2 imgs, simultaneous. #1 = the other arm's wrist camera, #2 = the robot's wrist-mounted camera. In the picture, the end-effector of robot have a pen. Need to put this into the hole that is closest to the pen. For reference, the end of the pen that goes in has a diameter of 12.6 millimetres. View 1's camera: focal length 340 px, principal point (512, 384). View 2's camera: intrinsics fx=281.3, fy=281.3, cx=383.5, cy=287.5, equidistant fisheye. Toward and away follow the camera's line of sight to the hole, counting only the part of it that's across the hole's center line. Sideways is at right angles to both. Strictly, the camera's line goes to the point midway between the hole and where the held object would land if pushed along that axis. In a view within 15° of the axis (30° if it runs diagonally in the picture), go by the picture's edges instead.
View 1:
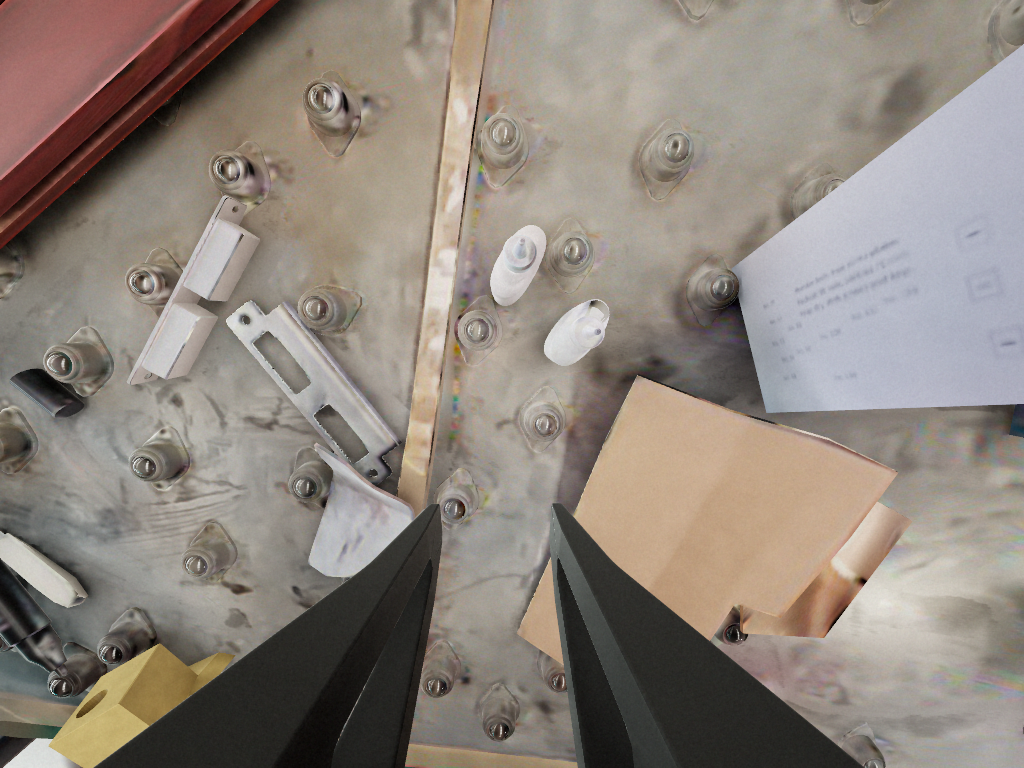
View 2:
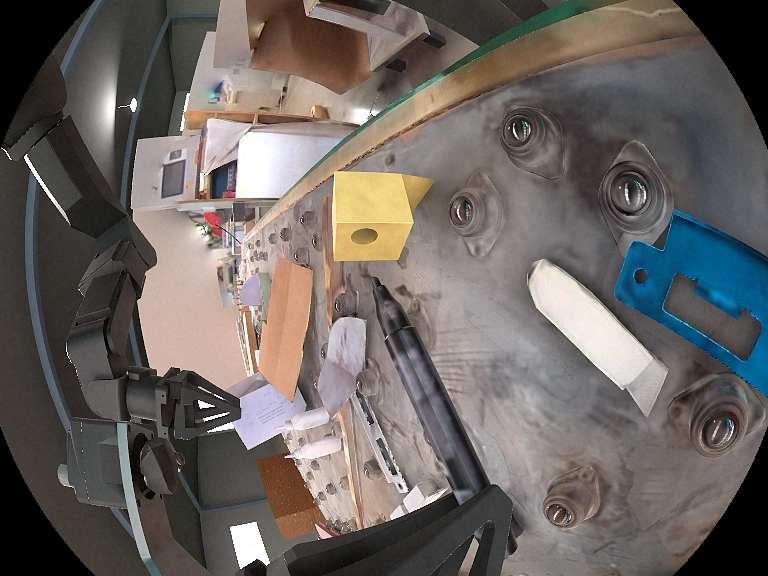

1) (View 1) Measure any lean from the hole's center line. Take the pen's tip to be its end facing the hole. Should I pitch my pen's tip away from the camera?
Yes.
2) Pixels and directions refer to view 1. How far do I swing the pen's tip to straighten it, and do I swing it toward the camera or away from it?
13°, away from the camera
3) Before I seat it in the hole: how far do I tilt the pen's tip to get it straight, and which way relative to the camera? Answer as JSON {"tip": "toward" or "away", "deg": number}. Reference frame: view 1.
{"tip": "away", "deg": 13}
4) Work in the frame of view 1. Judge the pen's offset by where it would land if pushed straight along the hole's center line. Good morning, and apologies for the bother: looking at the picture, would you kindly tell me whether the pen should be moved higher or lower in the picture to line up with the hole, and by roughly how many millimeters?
Lower, by 2 mm
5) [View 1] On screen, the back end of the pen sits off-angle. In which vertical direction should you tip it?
Down
